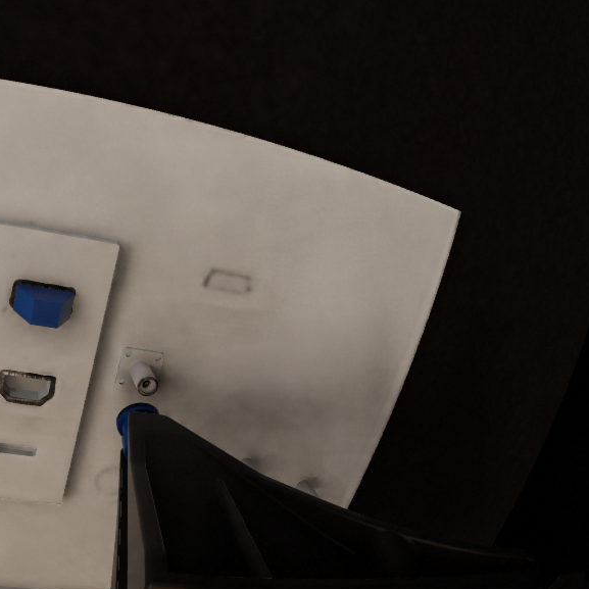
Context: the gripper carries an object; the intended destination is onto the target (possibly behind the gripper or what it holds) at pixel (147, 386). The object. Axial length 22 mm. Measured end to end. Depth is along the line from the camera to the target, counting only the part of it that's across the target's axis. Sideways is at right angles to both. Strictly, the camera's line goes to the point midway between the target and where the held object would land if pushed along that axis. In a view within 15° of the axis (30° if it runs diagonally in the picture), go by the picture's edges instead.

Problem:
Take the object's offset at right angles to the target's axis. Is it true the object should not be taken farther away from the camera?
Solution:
No
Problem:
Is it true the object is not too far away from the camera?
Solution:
Yes
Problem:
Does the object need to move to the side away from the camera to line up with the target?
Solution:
Yes
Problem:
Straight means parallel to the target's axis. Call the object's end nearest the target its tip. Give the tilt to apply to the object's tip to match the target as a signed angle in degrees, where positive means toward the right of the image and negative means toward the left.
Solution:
-6°
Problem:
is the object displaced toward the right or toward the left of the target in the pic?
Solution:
toward the left
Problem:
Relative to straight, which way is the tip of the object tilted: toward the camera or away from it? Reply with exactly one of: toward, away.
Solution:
toward
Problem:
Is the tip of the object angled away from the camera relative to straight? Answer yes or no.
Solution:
no
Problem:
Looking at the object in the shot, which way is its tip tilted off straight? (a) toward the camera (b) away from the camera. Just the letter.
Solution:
a
